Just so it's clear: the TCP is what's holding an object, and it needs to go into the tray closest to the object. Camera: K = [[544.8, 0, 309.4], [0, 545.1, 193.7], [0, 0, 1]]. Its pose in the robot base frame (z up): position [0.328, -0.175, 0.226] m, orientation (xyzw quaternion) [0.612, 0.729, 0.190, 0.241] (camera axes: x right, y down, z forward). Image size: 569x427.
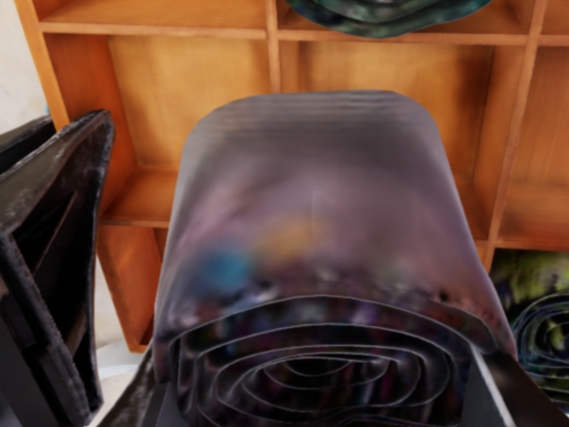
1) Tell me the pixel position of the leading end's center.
(313, 192)
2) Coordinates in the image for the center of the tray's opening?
(392, 149)
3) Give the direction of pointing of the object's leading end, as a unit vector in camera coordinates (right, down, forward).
[-0.04, -0.73, 0.69]
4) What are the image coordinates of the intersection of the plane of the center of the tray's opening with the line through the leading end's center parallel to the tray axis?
(322, 146)
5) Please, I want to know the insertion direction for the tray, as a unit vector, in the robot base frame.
[0.00, 0.00, -1.00]
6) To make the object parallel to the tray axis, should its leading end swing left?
no
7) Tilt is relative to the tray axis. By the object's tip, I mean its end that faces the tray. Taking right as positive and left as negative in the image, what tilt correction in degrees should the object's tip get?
10°
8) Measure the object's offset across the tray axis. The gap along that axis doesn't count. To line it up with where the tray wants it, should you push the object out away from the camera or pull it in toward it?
Pull in
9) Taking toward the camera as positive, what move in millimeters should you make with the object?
1 mm
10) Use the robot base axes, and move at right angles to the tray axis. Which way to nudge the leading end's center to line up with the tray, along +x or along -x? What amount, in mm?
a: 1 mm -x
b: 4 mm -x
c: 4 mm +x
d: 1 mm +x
b
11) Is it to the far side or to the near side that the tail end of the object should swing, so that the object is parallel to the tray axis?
near side
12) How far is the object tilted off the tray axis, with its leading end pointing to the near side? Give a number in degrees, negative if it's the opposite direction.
11
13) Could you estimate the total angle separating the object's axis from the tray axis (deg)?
15°
